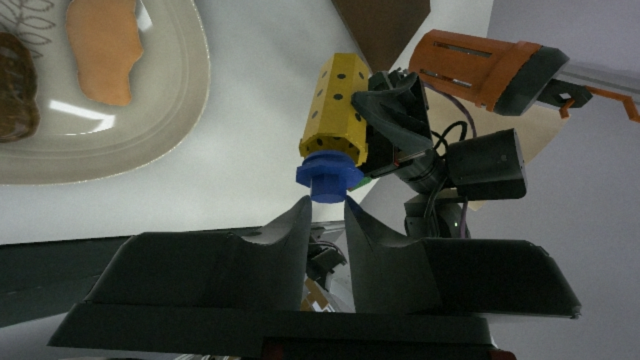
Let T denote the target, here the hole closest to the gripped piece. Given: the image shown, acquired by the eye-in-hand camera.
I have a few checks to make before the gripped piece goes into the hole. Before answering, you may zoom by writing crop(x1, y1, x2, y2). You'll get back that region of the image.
crop(270, 90, 400, 220)
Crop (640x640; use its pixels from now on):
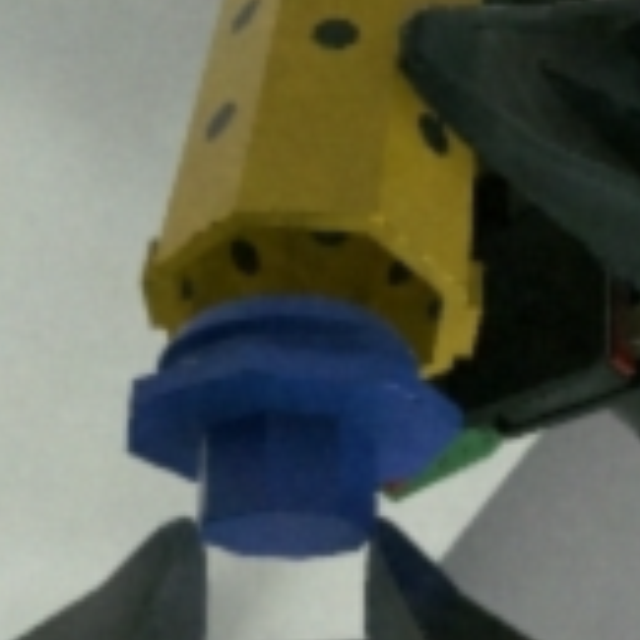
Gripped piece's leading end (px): [288, 351]
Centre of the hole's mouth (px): [306, 320]
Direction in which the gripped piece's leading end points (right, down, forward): [0.03, -0.93, 0.36]
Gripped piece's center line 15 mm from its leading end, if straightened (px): [274, 436]
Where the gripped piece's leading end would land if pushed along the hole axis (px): [293, 319]
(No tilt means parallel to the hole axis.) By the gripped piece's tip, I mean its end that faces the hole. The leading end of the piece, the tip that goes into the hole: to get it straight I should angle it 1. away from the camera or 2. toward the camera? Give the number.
1
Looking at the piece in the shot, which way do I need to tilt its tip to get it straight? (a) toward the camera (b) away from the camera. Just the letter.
b
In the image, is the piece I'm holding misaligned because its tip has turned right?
No
